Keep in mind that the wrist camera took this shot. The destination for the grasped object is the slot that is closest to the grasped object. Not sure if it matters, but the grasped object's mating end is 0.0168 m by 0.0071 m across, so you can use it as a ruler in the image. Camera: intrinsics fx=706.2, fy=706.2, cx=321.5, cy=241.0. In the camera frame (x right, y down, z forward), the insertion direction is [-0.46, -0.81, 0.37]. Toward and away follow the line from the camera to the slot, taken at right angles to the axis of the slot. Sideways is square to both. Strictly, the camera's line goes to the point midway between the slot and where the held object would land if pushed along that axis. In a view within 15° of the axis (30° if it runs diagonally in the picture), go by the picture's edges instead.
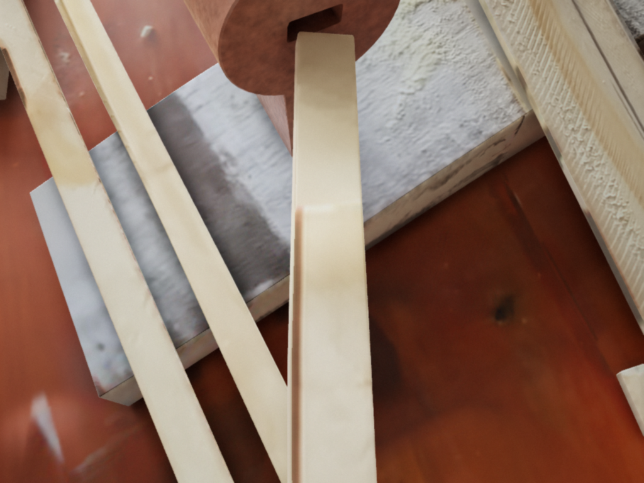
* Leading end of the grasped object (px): (324, 39)
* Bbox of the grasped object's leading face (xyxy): [295, 28, 354, 49]
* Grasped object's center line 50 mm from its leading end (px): (327, 188)
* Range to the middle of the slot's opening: 21.7 cm
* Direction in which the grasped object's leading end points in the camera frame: [-0.01, -0.90, 0.44]
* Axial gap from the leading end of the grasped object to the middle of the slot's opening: 6.7 mm
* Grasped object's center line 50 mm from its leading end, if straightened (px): (411, 172)
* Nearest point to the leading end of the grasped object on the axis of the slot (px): (325, 39)
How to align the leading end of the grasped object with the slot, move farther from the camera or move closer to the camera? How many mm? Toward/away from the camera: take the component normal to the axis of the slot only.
Farther, 0.5 mm
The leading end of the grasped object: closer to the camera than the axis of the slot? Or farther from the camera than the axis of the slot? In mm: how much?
Closer, 0.5 mm
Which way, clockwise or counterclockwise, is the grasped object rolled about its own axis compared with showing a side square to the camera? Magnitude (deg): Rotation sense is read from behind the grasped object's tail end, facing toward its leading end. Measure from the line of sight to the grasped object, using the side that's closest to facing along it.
Clockwise, 10°
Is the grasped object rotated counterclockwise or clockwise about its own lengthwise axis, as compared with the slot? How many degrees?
Clockwise, 6°
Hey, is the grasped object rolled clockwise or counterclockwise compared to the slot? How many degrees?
Clockwise, 6°
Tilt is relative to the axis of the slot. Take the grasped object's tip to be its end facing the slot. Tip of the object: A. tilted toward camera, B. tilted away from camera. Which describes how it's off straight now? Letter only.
B
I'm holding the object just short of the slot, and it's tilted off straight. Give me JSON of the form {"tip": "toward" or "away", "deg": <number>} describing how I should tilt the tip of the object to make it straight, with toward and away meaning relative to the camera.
{"tip": "toward", "deg": 12}
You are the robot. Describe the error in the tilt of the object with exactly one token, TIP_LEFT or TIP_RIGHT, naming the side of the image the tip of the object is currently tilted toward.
TIP_RIGHT
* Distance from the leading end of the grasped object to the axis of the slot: 0.5 mm
